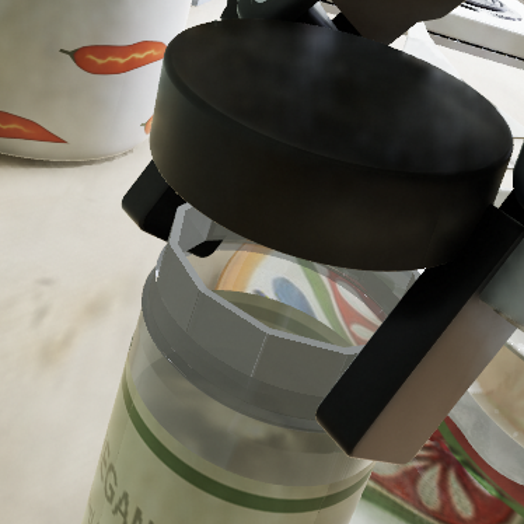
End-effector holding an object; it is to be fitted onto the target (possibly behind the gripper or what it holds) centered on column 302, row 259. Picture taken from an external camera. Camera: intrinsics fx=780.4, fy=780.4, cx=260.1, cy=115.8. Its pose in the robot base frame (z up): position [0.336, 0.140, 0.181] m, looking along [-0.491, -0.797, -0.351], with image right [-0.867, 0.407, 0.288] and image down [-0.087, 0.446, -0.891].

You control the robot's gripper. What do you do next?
Tilt the object's tail end 3 degrees right and 4 degrees away from the camera, pivoting on its bottom. Shift the object 2.8 mm right and 5.4 mm away from the camera. Then push it straight on.

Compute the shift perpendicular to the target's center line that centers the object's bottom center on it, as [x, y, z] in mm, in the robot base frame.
[-5.5, -2.5, 0.0]

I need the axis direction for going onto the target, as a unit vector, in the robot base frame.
[0.00, 0.00, -1.00]

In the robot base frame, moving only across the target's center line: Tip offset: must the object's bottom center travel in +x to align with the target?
no

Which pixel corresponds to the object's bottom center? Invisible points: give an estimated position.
(317,166)

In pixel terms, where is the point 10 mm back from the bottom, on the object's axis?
(335,106)

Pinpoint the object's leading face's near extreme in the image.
(282,257)

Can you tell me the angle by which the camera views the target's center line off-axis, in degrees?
61 degrees

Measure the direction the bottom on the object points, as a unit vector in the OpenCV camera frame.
[-0.22, 0.88, 0.42]

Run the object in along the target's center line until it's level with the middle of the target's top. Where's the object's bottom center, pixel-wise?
(280,268)

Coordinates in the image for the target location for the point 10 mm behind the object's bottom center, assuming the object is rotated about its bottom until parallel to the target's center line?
(339,105)
